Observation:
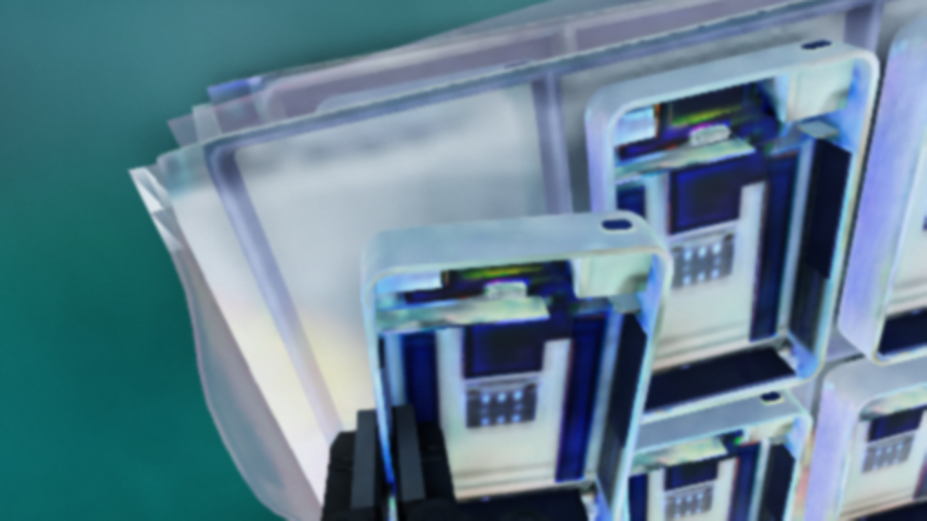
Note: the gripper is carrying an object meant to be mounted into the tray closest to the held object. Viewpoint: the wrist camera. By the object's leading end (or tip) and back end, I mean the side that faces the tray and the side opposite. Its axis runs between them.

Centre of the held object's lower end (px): (500, 380)
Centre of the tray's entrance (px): (431, 308)
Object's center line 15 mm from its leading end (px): (511, 421)
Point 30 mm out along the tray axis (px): (444, 377)
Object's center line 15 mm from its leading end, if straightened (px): (512, 419)
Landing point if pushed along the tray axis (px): (489, 340)
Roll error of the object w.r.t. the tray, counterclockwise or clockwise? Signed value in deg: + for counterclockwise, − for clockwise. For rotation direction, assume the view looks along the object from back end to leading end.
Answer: -9
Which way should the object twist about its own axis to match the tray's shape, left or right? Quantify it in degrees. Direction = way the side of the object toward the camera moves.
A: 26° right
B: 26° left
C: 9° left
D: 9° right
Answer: C
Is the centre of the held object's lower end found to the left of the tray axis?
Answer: No
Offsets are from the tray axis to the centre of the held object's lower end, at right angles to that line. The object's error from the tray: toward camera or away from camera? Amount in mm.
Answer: Away from camera, 17.1 mm.
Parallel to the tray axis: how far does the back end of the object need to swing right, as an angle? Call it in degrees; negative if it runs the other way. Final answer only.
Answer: 1
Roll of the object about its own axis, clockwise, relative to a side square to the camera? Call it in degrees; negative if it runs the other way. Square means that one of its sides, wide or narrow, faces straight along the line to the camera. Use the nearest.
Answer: 12
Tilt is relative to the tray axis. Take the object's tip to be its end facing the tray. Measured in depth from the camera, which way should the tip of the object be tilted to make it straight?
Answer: Away from the camera
